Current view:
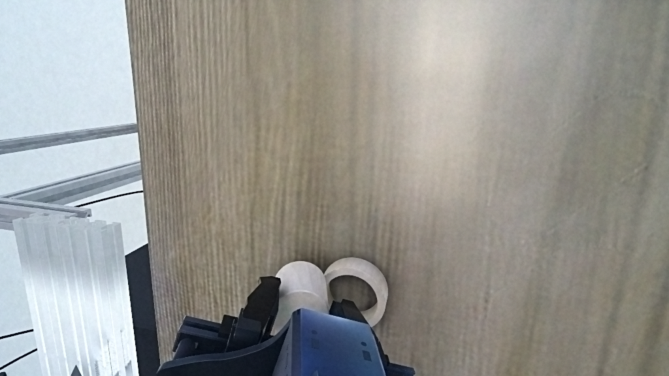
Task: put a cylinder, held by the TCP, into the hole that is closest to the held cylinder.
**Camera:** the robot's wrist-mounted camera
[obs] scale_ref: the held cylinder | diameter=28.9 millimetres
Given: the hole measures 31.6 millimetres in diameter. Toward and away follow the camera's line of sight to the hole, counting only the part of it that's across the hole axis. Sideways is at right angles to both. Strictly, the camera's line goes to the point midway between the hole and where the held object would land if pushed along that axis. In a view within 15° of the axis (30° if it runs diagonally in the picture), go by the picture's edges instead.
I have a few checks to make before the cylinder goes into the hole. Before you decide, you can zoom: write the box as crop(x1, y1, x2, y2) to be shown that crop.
crop(150, 126, 400, 376)
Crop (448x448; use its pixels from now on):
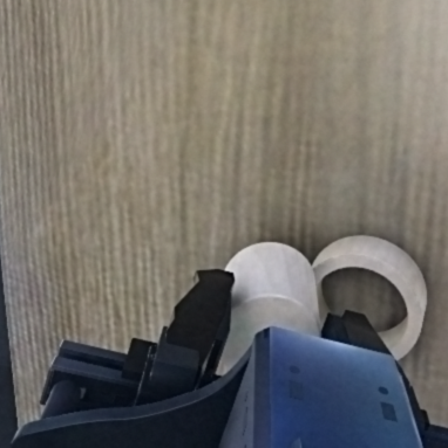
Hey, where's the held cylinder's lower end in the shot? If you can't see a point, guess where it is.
[268, 283]
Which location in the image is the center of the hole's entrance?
[358, 313]
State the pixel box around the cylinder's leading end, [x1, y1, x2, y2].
[222, 241, 314, 323]
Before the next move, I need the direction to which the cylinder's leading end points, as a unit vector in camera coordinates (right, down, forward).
[-0.09, -0.29, 0.95]
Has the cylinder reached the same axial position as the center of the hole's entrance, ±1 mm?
No
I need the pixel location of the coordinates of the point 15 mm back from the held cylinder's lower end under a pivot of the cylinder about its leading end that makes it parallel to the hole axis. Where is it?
[252, 307]
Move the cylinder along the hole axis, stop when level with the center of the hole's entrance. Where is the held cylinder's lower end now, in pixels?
[278, 268]
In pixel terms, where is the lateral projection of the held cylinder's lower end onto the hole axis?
[351, 329]
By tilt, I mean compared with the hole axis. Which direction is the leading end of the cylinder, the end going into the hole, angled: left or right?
left
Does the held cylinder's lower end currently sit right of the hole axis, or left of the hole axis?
Left
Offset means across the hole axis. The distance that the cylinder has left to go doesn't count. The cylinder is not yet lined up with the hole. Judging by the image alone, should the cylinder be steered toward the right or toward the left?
Toward the right
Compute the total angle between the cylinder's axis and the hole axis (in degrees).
18.8
